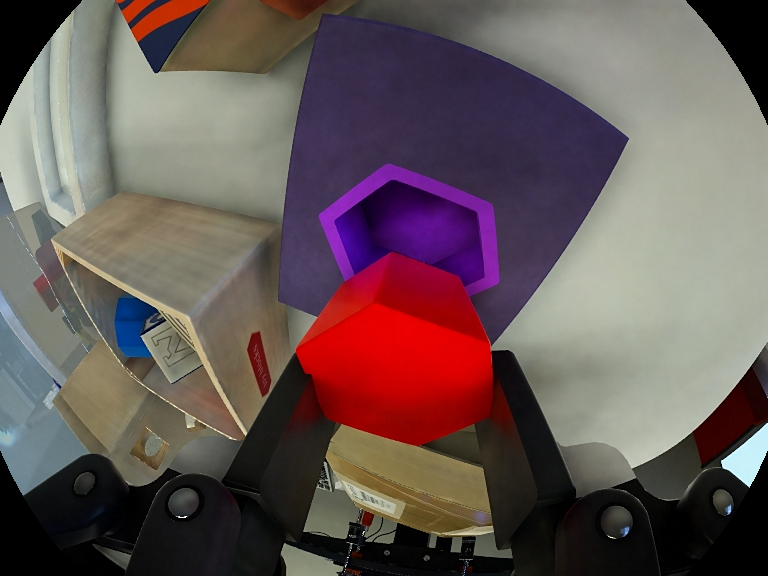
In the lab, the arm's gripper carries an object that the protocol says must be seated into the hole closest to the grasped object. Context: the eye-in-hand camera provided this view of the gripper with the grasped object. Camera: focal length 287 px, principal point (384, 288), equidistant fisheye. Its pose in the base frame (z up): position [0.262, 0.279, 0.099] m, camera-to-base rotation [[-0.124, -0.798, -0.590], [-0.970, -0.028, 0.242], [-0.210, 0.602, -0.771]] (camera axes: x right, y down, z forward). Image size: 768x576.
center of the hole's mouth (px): (410, 248)
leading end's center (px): (406, 306)
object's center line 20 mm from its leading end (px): (403, 338)
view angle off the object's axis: 23.1°
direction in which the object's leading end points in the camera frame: [0.10, -0.33, 0.94]
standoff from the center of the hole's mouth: 5 mm
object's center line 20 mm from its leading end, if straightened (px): (394, 356)
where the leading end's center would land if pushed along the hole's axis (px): (408, 295)

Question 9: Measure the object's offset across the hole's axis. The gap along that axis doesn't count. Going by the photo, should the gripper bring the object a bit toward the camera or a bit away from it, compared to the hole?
A bit toward the camera, 17 mm.

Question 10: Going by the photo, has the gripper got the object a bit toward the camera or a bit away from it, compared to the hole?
A bit away from the camera, 17 mm.

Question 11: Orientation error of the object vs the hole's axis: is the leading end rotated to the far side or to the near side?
far side

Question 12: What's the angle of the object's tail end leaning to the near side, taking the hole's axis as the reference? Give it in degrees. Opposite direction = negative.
19.1

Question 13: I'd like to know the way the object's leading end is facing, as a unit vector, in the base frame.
[-0.30, 0.14, -0.94]

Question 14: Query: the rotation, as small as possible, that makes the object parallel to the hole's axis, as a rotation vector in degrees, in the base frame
[-8, -18, 0]

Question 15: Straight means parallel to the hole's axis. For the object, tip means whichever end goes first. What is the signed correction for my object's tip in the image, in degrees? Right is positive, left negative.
3.1°

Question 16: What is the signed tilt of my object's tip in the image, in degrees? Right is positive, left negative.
-3.1°

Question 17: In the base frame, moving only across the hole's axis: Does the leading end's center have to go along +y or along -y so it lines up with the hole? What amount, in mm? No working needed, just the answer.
2 mm -y
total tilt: 19.3°
